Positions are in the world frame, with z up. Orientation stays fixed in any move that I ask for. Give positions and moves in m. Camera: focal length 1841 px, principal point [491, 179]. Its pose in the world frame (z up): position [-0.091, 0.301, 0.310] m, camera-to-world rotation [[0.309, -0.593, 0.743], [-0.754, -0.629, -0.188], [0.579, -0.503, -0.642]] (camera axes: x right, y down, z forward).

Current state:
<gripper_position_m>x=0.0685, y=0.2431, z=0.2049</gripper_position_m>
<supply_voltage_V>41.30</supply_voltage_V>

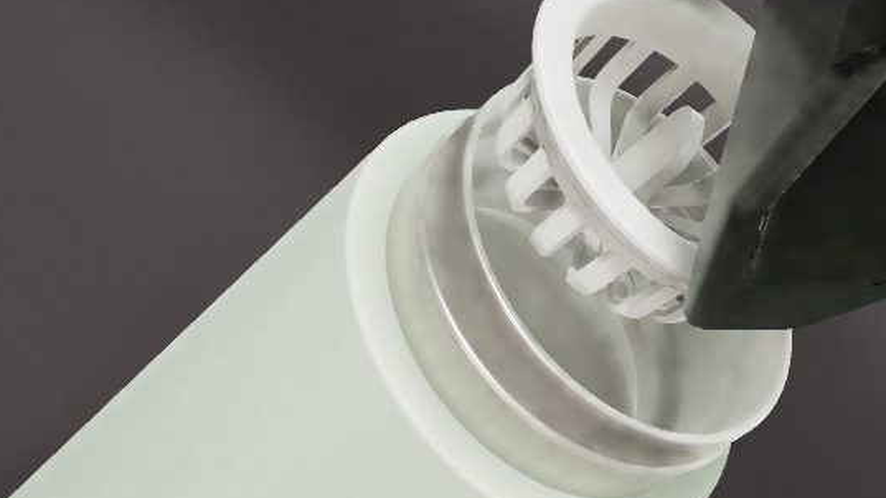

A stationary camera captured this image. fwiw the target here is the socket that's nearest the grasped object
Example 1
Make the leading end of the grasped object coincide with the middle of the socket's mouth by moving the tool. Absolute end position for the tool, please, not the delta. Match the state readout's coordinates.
x=0.0775, y=0.2329, z=0.1956
